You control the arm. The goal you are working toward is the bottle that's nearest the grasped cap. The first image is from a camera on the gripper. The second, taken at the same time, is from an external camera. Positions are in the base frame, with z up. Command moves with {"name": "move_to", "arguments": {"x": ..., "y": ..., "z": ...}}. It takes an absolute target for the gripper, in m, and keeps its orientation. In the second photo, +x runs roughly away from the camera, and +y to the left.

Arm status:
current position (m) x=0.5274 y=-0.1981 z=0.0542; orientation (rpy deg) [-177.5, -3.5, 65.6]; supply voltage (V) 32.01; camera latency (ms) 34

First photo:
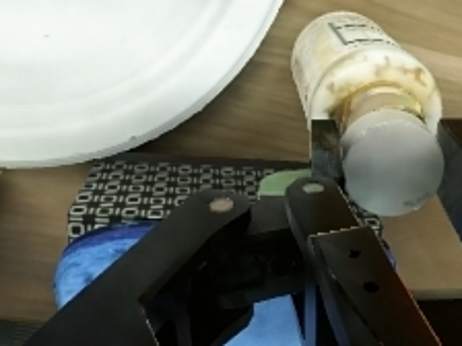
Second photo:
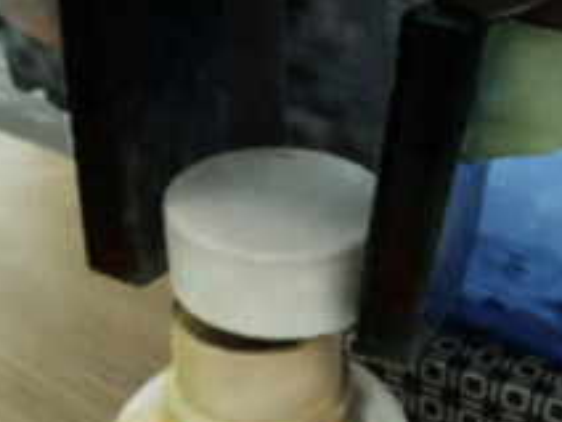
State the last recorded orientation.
[-177.5, -3.5, 65.6]
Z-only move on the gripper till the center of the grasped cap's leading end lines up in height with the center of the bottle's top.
{"name": "move_to", "arguments": {"x": 0.5274, "y": -0.1981, "z": 0.0499}}
